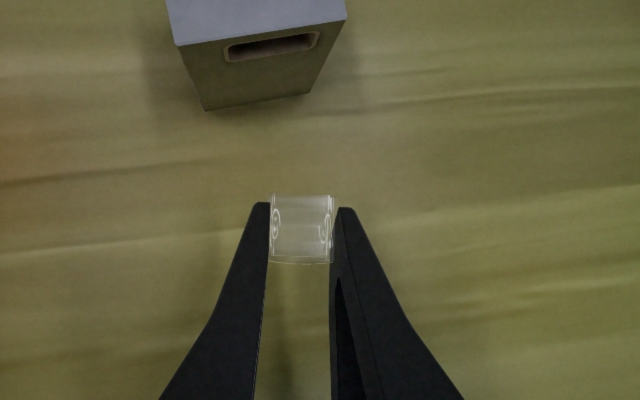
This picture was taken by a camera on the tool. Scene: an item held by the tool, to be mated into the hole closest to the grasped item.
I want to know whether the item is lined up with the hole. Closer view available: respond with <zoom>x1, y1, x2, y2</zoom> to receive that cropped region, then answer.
<zoom>100, 0, 490, 390</zoom>
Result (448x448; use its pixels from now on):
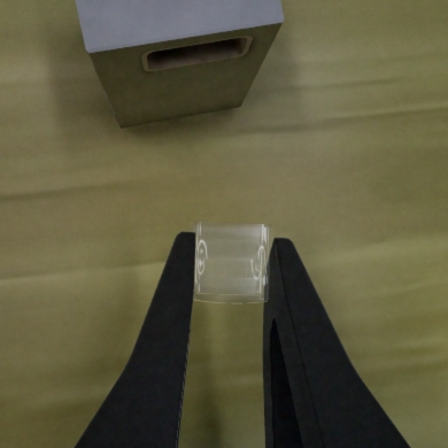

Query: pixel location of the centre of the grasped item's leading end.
[231, 225]

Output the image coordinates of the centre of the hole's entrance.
[197, 54]

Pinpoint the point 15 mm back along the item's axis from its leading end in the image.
[229, 298]

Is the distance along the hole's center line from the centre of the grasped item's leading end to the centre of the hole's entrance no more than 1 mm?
No

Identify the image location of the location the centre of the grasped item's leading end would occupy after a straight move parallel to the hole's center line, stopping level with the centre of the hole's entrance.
[195, 55]

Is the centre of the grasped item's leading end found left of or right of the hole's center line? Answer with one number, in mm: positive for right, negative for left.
-0.4

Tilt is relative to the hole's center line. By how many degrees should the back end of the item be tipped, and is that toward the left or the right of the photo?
13.6°, toward the right.

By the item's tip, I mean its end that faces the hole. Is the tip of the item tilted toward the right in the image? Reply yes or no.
yes

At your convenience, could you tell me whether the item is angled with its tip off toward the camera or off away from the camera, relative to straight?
Away

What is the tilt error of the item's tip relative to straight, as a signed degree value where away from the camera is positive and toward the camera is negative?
+9.5°

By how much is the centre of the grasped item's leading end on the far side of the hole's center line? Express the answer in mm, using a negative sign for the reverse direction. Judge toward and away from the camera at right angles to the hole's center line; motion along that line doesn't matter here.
0.8

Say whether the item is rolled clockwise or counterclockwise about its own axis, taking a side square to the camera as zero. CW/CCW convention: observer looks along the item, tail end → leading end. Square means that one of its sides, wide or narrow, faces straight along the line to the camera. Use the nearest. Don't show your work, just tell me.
Clockwise

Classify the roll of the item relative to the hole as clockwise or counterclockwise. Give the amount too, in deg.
Counterclockwise, 0.5°
